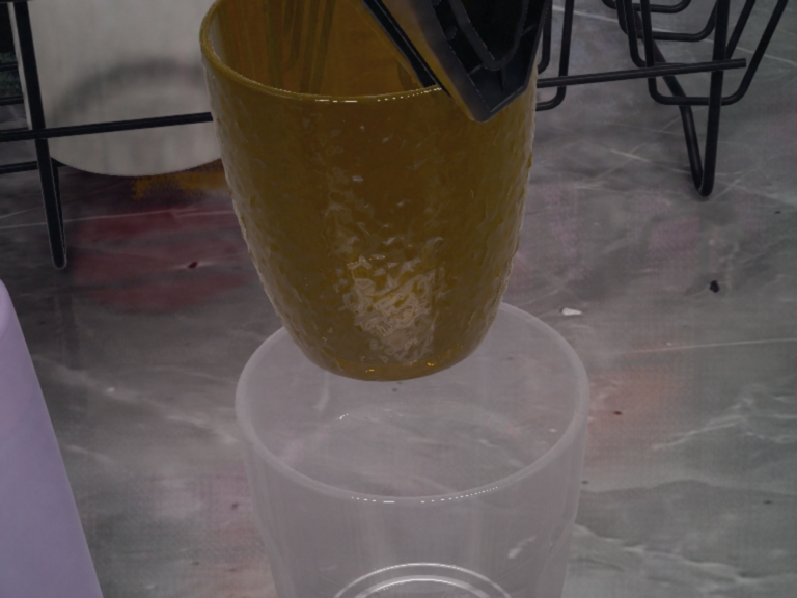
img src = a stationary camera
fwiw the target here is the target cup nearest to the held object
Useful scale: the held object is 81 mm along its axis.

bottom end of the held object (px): (391, 322)
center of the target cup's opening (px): (412, 387)
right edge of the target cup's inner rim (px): (578, 380)
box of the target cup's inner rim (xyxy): [246, 294, 578, 494]
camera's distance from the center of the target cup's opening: 47.3 cm
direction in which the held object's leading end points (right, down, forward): [0.06, 0.82, 0.57]
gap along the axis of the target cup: 9.3 mm
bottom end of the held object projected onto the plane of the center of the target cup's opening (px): (393, 354)

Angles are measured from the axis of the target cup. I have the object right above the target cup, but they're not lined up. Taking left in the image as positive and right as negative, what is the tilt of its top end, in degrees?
2°

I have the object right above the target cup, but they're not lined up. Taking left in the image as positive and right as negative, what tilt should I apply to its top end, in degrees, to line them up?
-2°

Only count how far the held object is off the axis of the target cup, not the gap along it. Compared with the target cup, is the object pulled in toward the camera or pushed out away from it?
Pushed out
